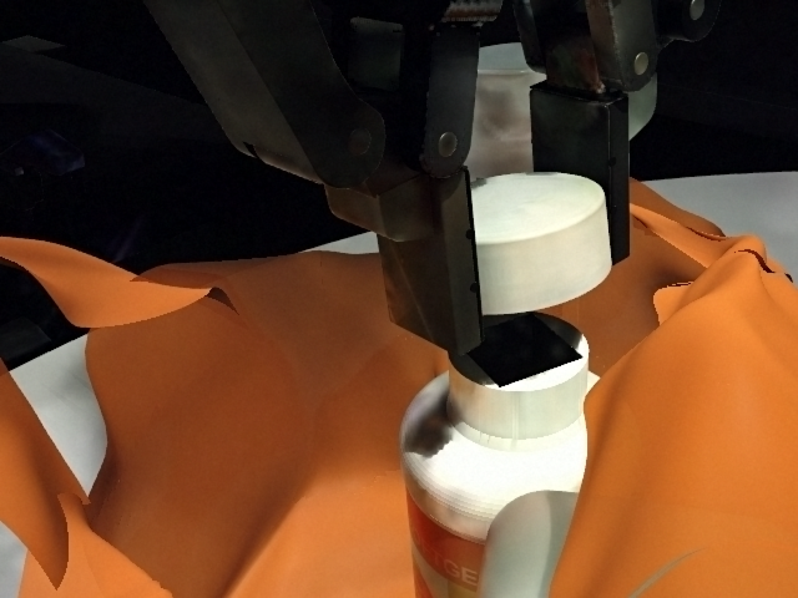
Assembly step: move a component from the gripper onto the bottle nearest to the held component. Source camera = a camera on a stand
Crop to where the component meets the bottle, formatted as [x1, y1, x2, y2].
[320, 200, 660, 540]
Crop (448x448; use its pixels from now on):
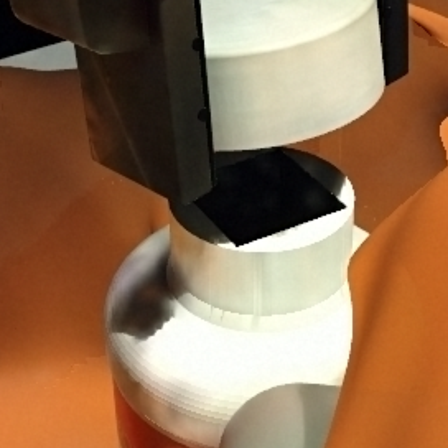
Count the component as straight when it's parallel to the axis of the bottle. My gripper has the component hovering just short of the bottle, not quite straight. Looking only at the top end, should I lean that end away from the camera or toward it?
Toward the camera.
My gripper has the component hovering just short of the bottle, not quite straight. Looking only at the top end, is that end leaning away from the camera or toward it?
Away from the camera.
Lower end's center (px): (258, 94)
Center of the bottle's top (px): (260, 195)
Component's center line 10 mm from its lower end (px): (250, 36)
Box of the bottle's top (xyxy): [168, 145, 353, 251]
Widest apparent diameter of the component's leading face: 249 px
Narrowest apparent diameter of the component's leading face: 98 px
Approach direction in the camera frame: [0.07, 0.85, 0.53]
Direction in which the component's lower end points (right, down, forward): [0.18, 0.90, 0.40]
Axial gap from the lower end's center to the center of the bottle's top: 19.4 mm
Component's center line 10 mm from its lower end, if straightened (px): (258, 38)
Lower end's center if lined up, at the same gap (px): (259, 95)
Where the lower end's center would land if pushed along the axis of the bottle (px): (259, 194)
